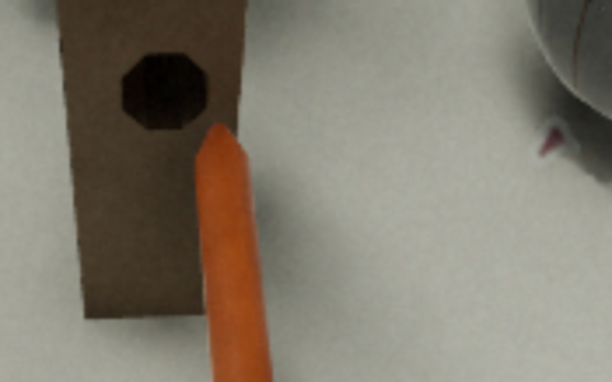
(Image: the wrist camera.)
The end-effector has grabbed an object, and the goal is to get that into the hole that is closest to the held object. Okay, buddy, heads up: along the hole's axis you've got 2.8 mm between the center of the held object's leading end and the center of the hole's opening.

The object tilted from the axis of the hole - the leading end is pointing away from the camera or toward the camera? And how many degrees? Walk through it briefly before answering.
If it were straight, the object would be seen about 42° from end-on
It's seen about 38° from end-on
Its rear end leans 42 - 38 = 4° toward the camera, so its leading end points away from the camera
Answer: Away, 4 deg

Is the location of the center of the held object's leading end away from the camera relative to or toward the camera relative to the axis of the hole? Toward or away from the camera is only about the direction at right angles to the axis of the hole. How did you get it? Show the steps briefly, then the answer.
Leading end at (218, 132), hole at (165, 93)
Gap along the axis ≈ 2.8 mm
Pushed straight in, it lands at (216, 116)
Its miss has a component of 29.5 px away from the camera
Scale that way ≈ 6.97 px/mm
Offset = 29.5 / 6.97 = 4.2 mm
Answer: Away

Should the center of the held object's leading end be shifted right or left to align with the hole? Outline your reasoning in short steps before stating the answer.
Leading end at (218, 132), hole at (165, 93)
Gap along the axis ≈ 2.8 mm
Pushed straight in, it lands at (216, 116)
Its miss has a component of 49.5 px right
Scale that way ≈ 8.15 px/mm
Offset = 49.5 / 8.15 = 6.1 mm
Answer: Left

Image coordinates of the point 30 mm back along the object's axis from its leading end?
(235, 317)

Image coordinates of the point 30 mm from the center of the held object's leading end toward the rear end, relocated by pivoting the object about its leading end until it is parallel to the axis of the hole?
(239, 329)
